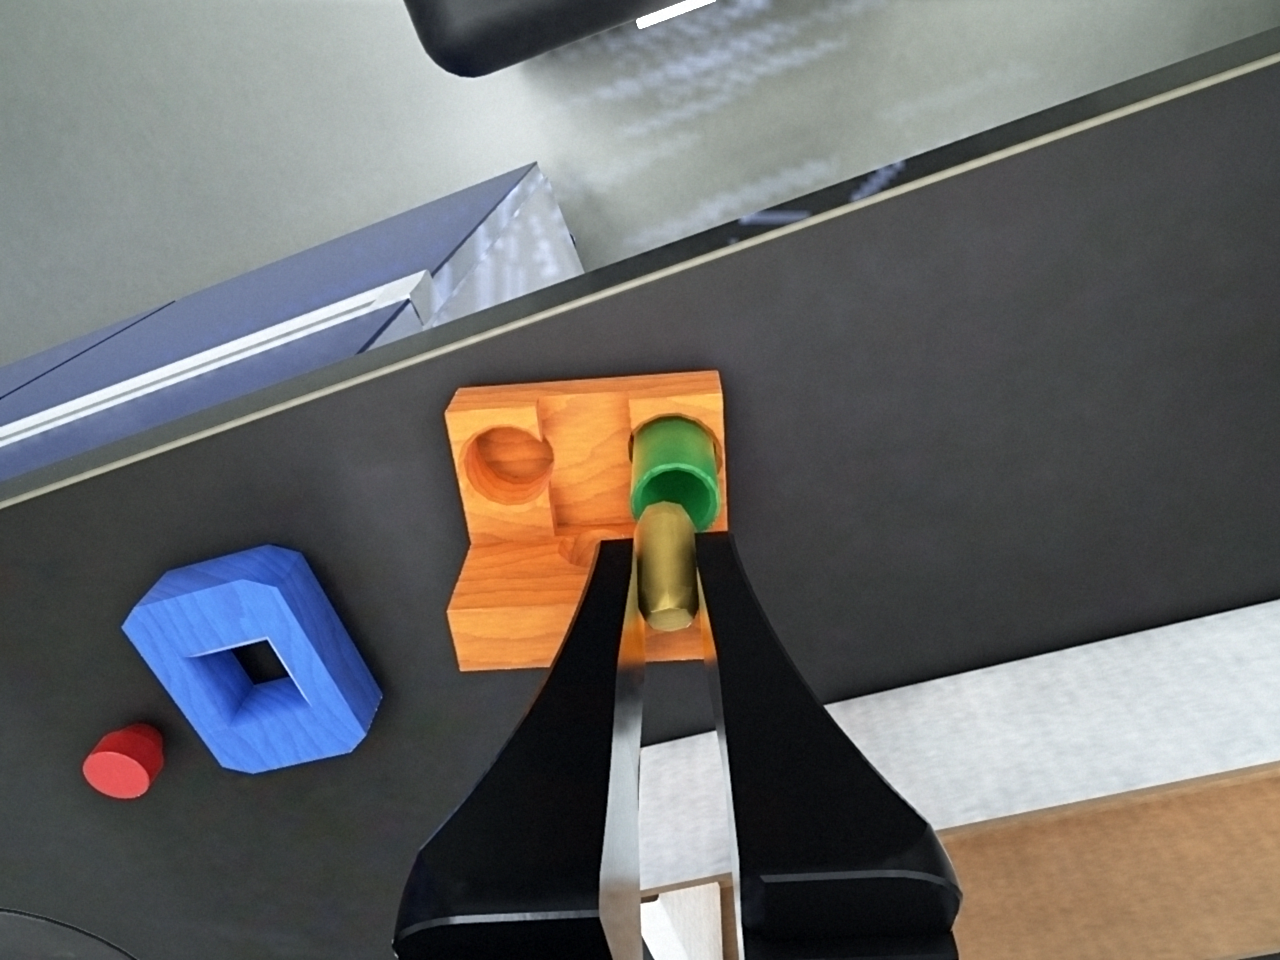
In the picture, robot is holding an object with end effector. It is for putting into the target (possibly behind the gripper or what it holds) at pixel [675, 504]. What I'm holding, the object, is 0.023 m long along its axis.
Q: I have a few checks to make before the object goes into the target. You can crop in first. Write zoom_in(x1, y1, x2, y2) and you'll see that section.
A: zoom_in(540, 410, 780, 650)
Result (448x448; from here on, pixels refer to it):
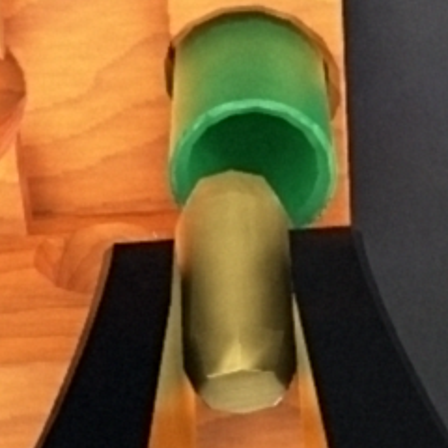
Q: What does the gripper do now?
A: Tilt the object's tail end 24° toward the viewer, pivoting on its leading end. Shift the object 2 mm to the right and 2 mm away from the viewer. Then push it straight in.
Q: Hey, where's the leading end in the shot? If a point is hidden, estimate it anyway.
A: (231, 193)
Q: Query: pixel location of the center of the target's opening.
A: (252, 176)
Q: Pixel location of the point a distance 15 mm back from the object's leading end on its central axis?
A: (238, 319)
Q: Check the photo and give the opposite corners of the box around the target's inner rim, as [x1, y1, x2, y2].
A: [181, 112, 323, 236]
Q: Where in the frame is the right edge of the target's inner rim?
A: (325, 174)
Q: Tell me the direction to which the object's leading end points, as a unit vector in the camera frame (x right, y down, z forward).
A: [-0.02, -0.79, 0.61]
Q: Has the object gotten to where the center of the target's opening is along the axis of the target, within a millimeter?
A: no
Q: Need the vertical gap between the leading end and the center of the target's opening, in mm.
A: 6
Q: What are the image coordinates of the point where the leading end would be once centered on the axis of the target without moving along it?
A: (253, 206)
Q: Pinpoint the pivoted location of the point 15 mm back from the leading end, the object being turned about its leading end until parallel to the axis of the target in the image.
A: (232, 273)
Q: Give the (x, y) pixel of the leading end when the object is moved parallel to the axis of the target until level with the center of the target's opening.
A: (231, 163)
